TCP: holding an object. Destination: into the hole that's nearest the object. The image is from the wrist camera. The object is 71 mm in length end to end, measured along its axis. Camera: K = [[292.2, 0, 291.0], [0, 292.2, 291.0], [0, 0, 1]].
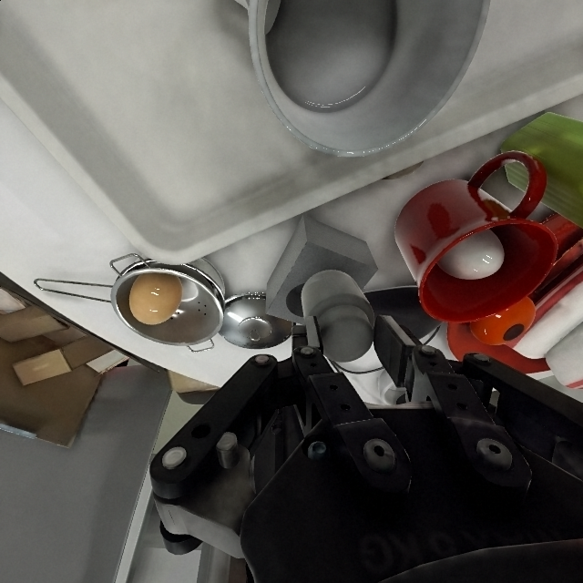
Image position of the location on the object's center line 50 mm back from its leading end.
(340, 322)

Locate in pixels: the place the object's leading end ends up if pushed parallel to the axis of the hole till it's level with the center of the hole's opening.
(325, 278)

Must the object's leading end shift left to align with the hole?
yes

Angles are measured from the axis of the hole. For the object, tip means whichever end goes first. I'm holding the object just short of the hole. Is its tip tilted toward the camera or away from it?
Away from the camera.

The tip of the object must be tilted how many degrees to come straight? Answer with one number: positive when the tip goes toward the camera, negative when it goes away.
+21.2°

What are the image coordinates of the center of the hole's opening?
(311, 300)

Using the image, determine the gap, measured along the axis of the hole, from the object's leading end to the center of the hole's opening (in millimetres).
21 mm

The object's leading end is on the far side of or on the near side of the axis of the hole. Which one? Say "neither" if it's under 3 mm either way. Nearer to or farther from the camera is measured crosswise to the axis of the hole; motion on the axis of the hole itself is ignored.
near side

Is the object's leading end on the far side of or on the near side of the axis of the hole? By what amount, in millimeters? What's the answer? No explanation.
near side, 22 mm

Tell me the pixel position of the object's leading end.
(329, 294)

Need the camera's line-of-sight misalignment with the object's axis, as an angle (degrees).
21.4°

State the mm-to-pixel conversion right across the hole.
1.1

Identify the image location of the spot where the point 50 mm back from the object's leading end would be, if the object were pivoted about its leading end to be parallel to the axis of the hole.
(339, 345)

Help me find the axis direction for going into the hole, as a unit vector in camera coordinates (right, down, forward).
[-0.04, -0.65, 0.76]
